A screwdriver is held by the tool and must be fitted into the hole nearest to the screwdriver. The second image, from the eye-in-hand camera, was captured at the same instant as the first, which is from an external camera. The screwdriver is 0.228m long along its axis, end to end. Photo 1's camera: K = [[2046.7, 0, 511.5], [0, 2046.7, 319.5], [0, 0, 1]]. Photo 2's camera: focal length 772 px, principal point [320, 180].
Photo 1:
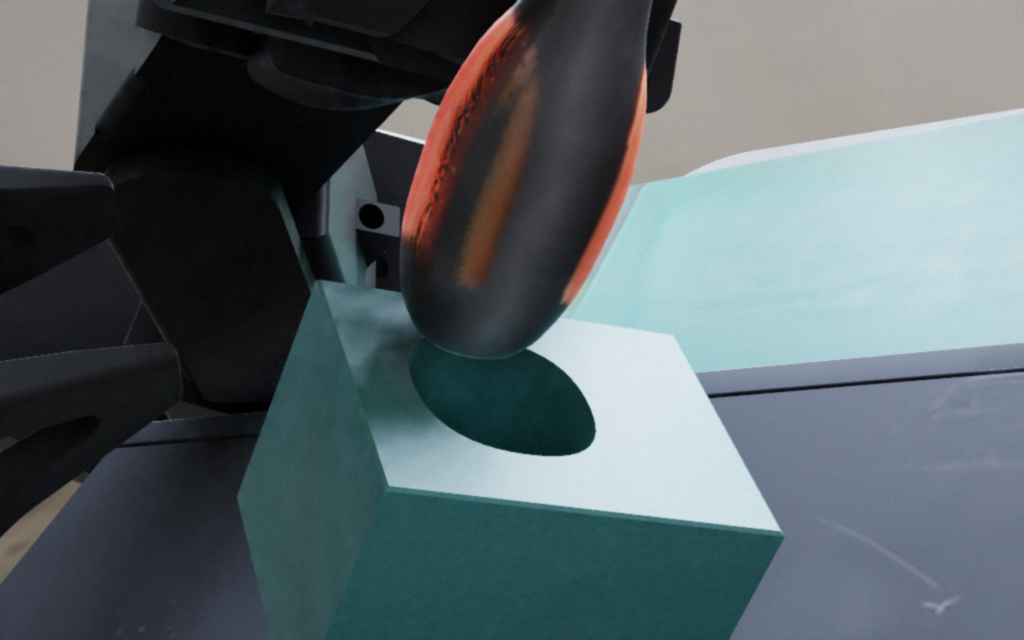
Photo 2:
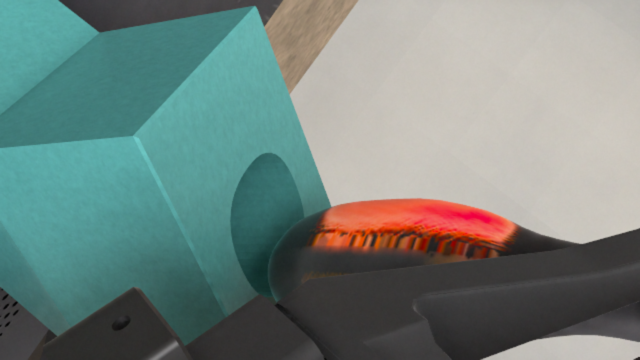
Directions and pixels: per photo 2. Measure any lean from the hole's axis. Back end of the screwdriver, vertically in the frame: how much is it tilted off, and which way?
3°, down

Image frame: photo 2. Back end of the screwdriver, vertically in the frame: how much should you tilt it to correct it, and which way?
3°, up

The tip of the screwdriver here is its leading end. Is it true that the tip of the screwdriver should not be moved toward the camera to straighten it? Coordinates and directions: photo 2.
No

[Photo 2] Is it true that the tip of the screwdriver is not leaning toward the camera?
Yes

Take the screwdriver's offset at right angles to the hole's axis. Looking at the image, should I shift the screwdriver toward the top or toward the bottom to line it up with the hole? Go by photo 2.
Shift it toward the top of the image.

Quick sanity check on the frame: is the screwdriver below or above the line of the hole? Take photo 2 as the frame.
Below

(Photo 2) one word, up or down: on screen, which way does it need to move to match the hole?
up
